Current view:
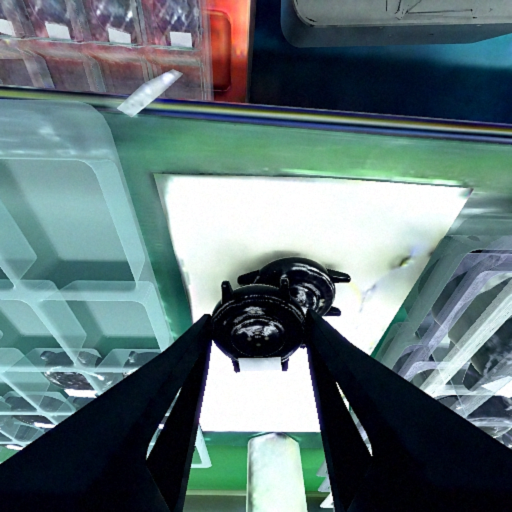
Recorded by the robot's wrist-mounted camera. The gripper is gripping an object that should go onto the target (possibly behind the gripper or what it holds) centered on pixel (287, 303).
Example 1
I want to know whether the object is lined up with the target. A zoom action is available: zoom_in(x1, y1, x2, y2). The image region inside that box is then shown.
zoom_in(110, 190, 360, 440)
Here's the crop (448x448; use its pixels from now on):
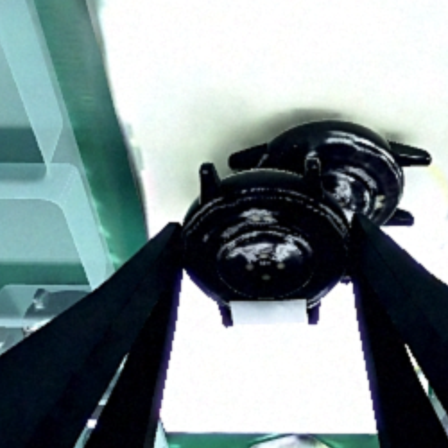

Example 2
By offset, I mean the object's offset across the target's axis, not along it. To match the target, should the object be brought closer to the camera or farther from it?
Closer

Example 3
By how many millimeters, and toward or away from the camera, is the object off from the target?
3.4 mm away from the camera.

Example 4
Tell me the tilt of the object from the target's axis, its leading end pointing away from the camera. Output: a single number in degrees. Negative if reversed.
7

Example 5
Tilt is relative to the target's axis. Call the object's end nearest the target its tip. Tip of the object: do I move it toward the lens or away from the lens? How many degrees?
Toward the lens, 7°

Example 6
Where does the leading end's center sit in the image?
[265, 232]

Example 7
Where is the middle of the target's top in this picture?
[318, 202]

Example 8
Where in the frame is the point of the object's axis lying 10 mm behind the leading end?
[265, 260]

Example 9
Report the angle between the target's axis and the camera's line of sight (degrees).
47
